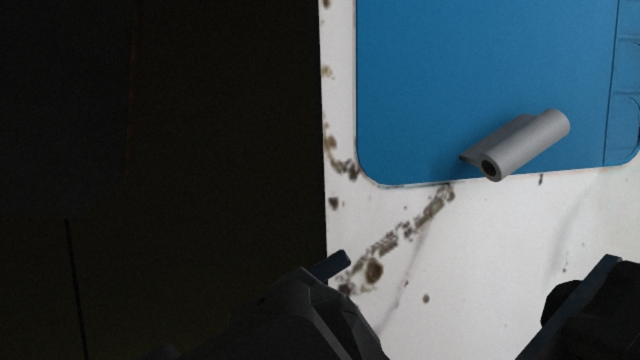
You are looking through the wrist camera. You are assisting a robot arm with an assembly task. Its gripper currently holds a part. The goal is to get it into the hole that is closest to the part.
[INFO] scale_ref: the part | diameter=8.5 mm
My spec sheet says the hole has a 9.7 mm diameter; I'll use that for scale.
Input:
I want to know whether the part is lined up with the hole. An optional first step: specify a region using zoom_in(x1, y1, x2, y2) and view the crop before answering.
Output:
zoom_in(300, 80, 580, 360)
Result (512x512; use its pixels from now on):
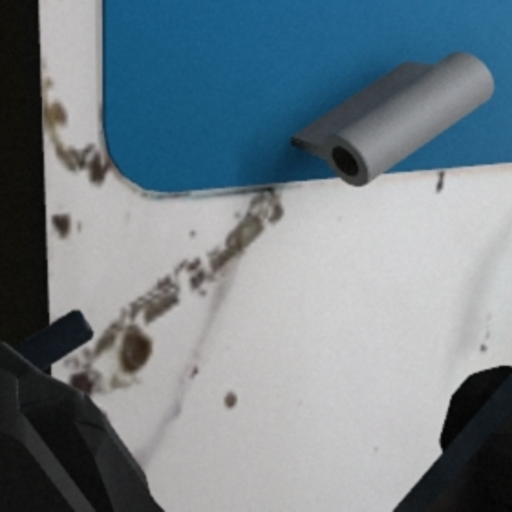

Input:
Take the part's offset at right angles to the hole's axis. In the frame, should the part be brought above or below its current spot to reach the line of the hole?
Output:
Below

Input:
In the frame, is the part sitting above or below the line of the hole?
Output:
Above

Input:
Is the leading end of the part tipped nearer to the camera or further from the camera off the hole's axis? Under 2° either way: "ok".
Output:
nearer

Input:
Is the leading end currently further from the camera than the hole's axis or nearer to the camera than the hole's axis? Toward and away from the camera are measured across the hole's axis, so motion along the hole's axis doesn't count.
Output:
nearer

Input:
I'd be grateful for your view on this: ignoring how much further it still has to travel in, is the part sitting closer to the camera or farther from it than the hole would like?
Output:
closer
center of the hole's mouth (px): (344, 161)
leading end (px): (86, 321)
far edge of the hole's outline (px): (337, 166)
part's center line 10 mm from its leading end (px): (53, 343)
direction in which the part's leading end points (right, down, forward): [0.84, -0.54, -0.01]
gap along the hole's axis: 86.4 mm
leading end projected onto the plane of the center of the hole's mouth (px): (347, 145)
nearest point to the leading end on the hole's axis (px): (91, 334)
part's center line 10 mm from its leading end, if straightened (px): (53, 343)
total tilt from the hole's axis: 12°
